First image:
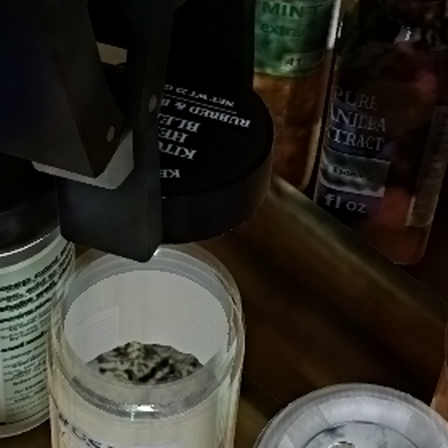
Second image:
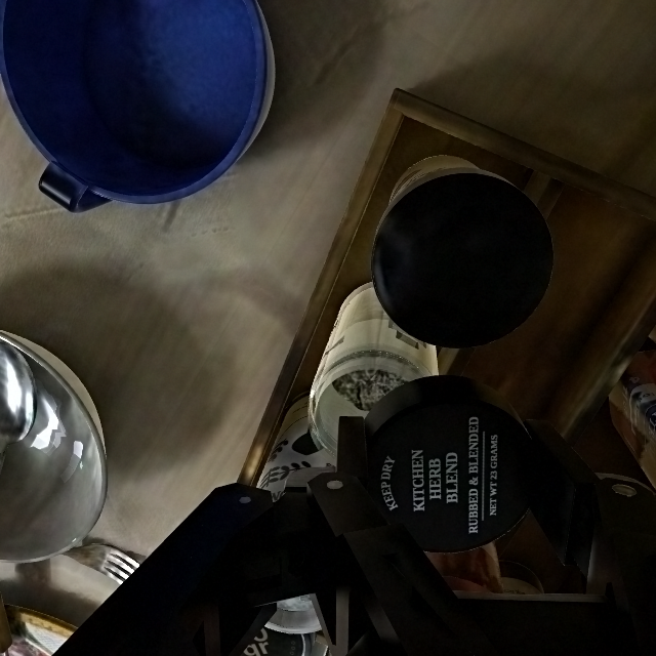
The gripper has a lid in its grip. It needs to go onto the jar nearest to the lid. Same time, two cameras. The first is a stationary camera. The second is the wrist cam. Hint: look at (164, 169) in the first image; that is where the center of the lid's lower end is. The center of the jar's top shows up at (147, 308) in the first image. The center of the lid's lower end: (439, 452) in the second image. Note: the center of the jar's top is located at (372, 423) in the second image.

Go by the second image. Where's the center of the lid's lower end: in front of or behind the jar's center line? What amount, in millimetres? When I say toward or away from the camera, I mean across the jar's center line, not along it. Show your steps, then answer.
The second image: leading end at (439, 452), jar at (372, 423)
The first image: leading end at (164, 169), jar at (147, 308)
Let g be the gap along the axis, d the offset away from the second image's camera, and s the offset to the right in the second image
s ≈ 21.2 mm
In the second image it looks 5.4 mm out along the axis: 0.5 g + 0.86 d - 0.09 s = 5.4
In the first image it looks 31.6 mm out along the axis: 0.58 g - 0.31 d + 0.76 s = 31.6
Solving: g = 23.8 mm, d = -5.4 mm
Final answer: in front, 5.4 mm

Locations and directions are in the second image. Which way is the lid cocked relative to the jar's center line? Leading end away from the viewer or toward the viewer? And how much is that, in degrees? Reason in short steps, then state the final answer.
Leading end at (439, 452)
10 mm back along its center line: (445, 471)
If it were straight, that would be at (441, 472)
The difference has a component of 1.0 px toward the viewer
At about 3.11 px/mm, that's 1.0 / 3.11 = 0.3 mm
Its rear end leans asin(0.3 / 10) = 2° that way, so its leading end points away from the viewer
Final answer: away, 2°

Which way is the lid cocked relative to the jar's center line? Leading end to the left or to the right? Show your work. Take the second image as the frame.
Leading end at (439, 452)
10 mm back along its center line: (445, 471)
If it were straight, that would be at (441, 472)
The difference has a component of 4.4 px to the right
At about 3.73 px/mm, that's 4.4 / 3.73 = 1.2 mm
Its rear end leans asin(1.2 / 10) = 7° that way, so its leading end points to the left
Final answer: left
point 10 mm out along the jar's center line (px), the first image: (148, 282)
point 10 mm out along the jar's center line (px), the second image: (370, 439)
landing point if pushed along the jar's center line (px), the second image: (436, 412)
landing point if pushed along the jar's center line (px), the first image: (161, 234)
